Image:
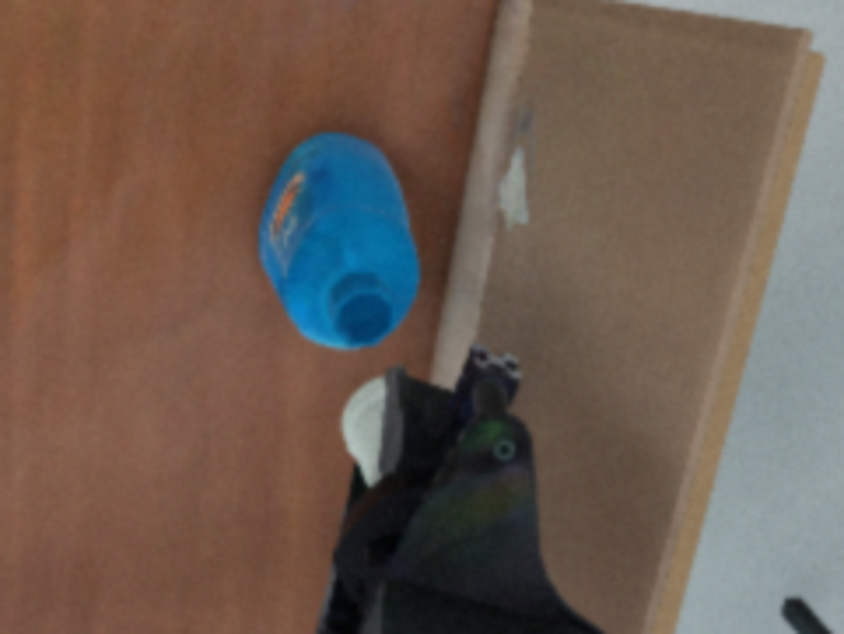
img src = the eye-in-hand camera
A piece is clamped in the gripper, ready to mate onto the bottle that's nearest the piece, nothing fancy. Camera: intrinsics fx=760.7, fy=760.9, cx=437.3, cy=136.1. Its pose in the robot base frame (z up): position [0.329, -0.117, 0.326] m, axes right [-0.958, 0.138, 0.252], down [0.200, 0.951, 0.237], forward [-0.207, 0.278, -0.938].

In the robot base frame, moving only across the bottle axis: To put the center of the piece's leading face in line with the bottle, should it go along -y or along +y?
-y
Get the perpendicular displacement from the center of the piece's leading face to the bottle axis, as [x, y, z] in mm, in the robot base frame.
[-1.0, -13.7, 0.0]
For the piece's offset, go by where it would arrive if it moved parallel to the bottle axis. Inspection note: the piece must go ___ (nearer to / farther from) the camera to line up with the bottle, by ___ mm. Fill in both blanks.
Nearer to, 13 mm
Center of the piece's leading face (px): (388, 413)
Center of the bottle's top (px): (365, 317)
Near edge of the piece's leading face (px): (375, 376)
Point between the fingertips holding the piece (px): (408, 441)
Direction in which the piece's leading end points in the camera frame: [-0.28, -0.30, 0.91]
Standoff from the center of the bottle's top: 31 mm
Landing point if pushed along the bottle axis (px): (369, 357)
